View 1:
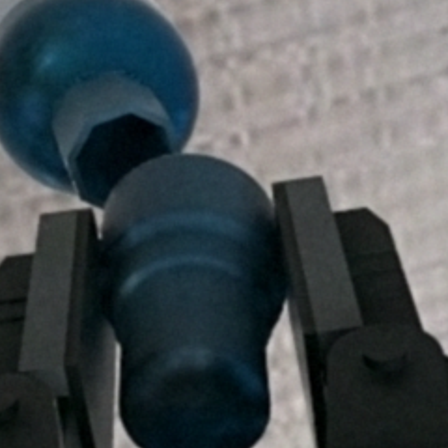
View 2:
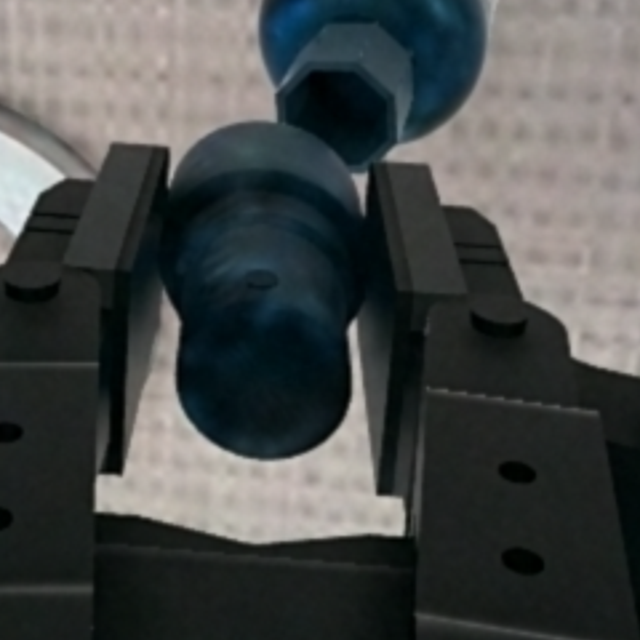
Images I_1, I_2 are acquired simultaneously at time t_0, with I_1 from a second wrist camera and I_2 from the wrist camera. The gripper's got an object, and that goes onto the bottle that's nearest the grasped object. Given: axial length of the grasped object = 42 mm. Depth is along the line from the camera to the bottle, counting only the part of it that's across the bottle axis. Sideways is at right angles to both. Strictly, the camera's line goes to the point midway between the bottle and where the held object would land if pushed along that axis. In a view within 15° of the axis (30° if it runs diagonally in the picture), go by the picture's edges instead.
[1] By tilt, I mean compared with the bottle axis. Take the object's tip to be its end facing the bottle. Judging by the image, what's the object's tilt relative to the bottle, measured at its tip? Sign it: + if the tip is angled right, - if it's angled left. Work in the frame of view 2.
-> -8.6°
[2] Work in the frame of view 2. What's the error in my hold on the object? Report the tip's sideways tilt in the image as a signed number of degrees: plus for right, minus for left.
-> -8.6°
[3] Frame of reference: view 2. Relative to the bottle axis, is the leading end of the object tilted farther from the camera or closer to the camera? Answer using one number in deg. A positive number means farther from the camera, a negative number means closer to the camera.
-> 8.9
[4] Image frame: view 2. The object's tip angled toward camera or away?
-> away
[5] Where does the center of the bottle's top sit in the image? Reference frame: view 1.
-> [125, 160]
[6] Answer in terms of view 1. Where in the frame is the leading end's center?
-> [190, 227]
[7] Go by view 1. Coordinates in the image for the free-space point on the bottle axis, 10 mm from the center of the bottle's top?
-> [137, 183]
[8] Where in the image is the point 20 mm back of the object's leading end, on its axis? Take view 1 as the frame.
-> [196, 307]
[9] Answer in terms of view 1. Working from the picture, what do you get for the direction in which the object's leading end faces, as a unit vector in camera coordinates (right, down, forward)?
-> [-0.04, -0.46, 0.89]
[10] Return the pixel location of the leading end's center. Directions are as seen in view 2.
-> [264, 208]
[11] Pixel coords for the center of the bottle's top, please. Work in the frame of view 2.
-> [335, 119]
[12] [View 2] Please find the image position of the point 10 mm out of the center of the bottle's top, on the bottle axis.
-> [323, 149]
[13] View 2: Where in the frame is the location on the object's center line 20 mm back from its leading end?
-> [259, 280]
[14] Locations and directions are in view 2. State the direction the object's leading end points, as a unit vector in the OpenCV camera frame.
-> [0.06, -0.28, 0.96]
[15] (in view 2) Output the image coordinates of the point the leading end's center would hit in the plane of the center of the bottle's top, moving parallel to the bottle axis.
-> [308, 115]
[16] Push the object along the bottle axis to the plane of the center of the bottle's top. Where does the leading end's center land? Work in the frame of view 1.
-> [150, 155]
